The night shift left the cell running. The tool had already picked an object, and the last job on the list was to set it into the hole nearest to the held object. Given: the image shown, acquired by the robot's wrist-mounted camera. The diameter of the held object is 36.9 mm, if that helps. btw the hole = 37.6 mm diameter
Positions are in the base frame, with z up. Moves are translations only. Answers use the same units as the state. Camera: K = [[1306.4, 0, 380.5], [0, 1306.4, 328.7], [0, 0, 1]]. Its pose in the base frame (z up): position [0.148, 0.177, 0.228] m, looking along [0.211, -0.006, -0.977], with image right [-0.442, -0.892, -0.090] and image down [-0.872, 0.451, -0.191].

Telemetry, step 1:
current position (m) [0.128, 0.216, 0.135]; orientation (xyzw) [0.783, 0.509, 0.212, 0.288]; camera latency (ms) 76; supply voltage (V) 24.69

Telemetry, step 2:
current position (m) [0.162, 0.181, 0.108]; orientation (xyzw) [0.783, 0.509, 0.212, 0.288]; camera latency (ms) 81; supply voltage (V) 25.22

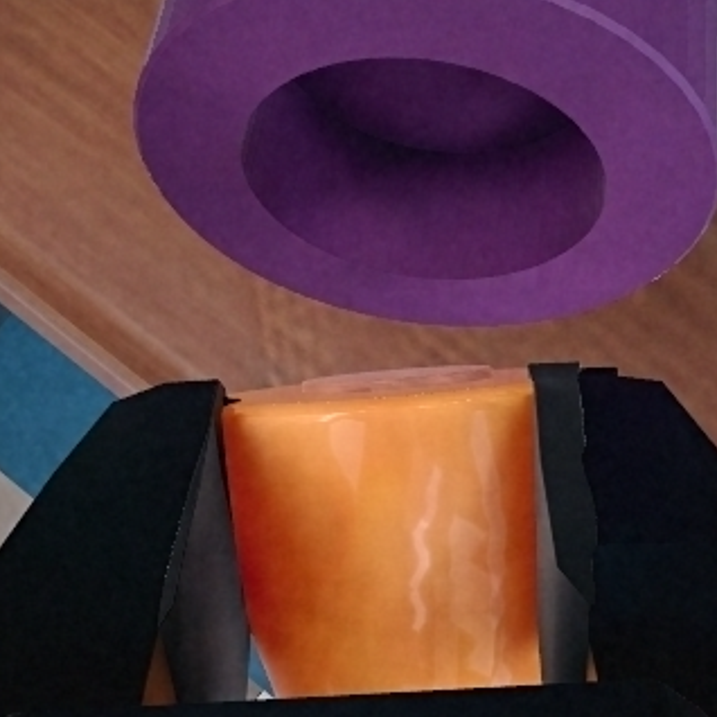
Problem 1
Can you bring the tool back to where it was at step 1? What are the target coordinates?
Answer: [0.128, 0.216, 0.135]
